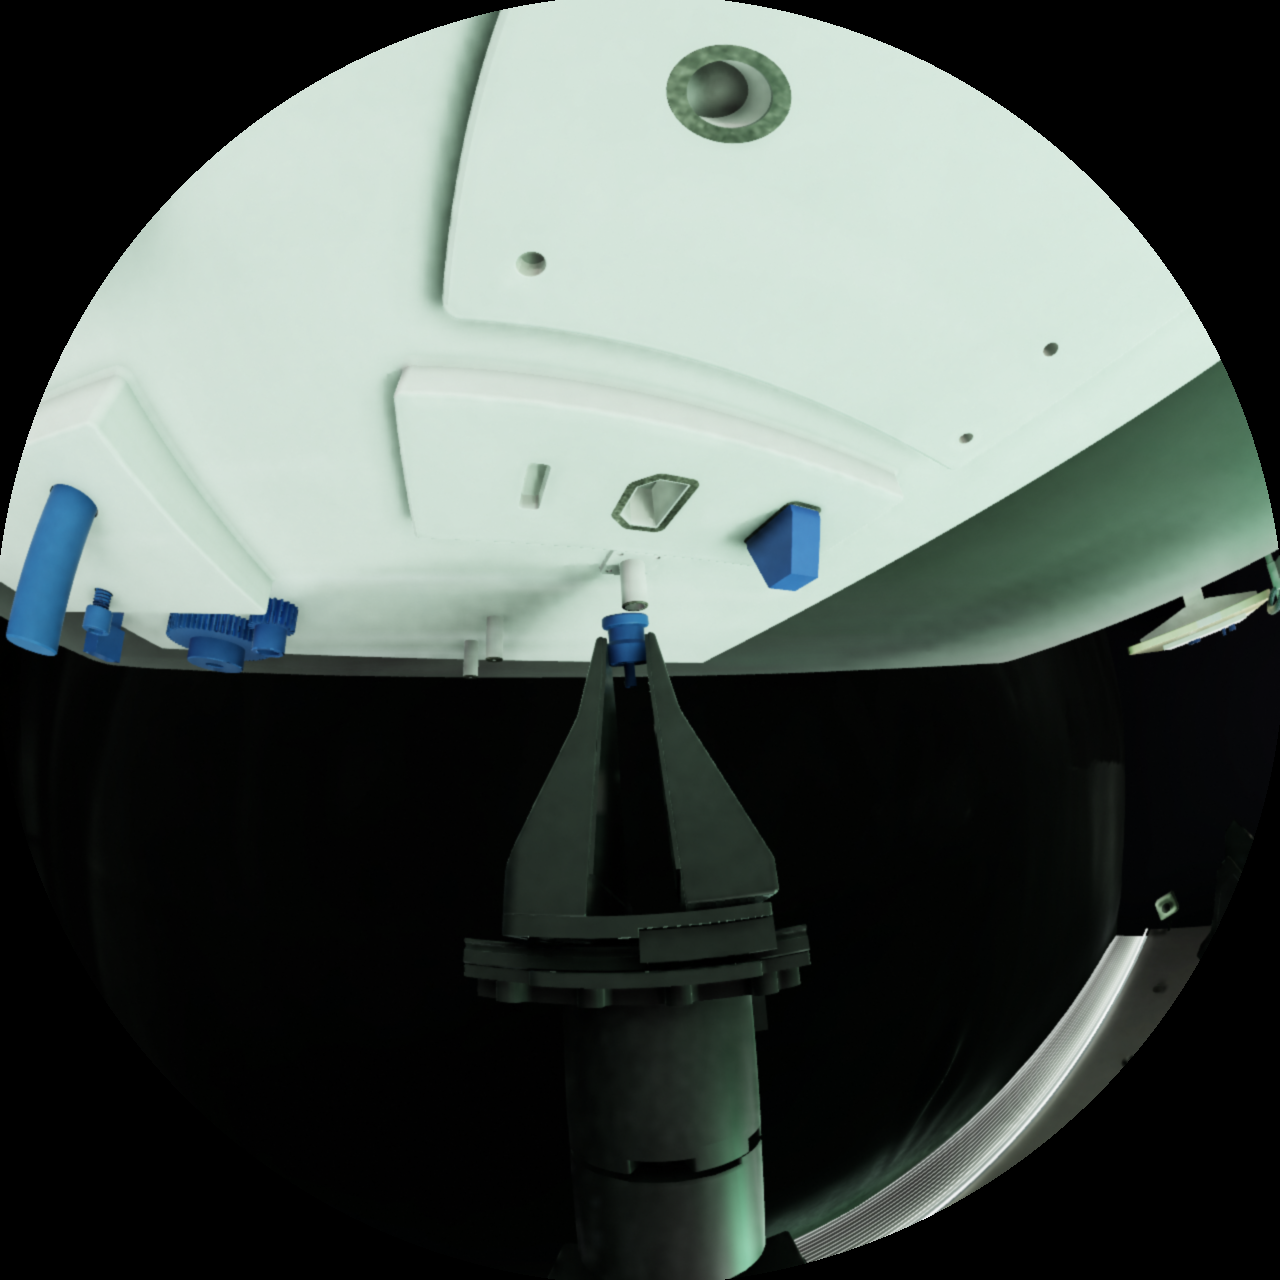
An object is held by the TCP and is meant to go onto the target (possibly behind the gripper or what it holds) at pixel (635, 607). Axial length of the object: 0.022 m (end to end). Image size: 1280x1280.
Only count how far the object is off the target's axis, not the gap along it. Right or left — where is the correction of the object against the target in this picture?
Right
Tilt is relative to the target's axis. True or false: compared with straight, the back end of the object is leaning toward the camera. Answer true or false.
false
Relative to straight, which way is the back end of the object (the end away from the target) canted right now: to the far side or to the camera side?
Far side
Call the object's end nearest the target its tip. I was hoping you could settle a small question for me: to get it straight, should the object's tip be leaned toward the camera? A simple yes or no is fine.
No
